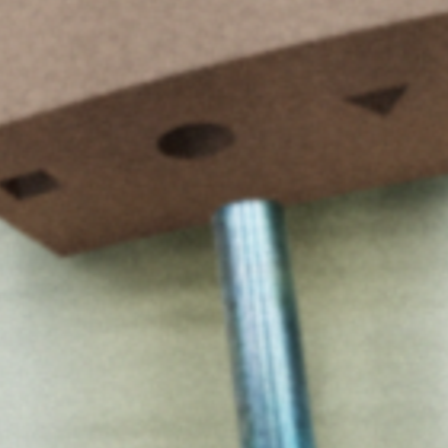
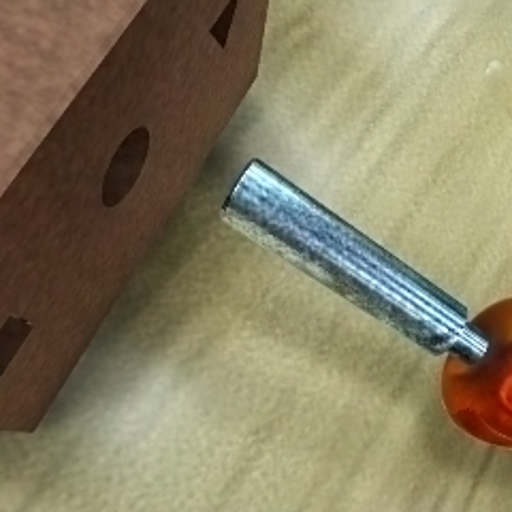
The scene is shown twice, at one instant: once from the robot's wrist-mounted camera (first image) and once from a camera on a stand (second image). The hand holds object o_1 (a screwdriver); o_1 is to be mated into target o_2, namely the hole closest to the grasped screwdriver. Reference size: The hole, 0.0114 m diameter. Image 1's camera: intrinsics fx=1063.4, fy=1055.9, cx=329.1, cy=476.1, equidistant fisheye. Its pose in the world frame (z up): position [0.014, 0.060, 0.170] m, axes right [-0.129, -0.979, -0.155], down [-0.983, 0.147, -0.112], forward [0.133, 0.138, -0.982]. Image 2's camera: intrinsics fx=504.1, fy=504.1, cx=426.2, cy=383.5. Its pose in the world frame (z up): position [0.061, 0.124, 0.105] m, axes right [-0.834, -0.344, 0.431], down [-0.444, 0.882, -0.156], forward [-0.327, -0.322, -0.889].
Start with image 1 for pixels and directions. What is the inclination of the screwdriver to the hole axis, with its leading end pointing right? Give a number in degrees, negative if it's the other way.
0

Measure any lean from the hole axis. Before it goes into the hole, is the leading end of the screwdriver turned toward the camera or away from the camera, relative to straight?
toward

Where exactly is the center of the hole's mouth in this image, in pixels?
(196, 141)

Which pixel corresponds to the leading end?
(248, 209)

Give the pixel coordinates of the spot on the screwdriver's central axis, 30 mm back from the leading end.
(274, 418)

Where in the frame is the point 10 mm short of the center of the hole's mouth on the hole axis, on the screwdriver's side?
(202, 203)

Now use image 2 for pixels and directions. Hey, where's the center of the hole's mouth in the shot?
(126, 167)

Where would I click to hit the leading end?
(235, 187)

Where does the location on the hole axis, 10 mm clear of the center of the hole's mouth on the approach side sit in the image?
(201, 210)

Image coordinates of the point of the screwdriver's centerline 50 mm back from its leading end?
(489, 358)

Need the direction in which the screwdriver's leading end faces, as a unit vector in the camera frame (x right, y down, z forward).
[-0.78, -0.47, -0.41]

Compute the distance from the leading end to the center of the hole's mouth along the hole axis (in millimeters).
11.8 mm

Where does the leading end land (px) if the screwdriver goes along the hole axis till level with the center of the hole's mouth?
(151, 137)

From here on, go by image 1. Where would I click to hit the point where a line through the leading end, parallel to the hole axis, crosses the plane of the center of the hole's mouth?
(239, 135)

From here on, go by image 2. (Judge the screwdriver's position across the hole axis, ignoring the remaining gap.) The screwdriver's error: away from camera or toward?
Away from the camera.

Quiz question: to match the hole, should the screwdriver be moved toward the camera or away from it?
Toward it
